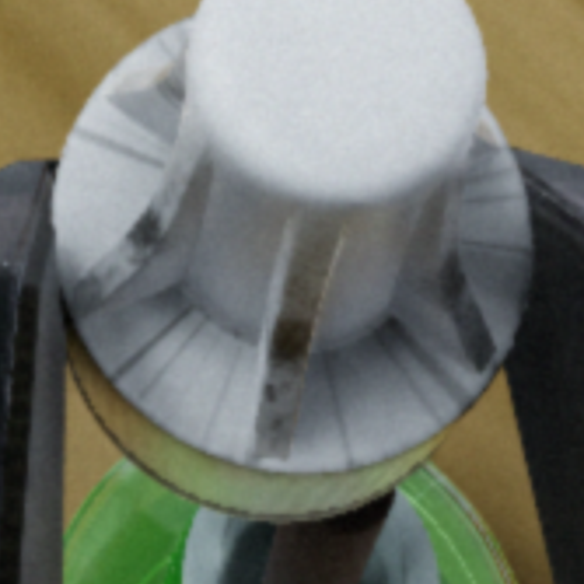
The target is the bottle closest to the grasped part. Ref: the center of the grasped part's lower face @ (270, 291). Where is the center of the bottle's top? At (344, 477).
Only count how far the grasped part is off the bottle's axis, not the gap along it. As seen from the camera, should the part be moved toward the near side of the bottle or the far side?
near
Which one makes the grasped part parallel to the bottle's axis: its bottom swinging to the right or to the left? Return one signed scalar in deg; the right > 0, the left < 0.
2
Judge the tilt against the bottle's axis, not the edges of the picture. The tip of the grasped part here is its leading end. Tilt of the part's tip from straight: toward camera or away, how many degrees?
Away, 9°
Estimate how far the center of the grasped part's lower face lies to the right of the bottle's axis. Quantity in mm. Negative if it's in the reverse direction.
-8
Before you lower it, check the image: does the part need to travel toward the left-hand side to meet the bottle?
No
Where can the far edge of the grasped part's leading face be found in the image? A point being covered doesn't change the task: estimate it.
(322, 98)
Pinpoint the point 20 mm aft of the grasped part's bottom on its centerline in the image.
(295, 202)
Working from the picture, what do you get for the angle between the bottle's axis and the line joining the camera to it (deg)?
19
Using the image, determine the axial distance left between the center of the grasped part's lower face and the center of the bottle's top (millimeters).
7
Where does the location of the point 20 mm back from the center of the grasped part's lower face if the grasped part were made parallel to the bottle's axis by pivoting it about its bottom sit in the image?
(294, 148)
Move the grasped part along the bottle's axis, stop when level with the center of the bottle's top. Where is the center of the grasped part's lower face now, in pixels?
(263, 330)
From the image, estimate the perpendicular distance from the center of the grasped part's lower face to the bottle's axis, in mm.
11
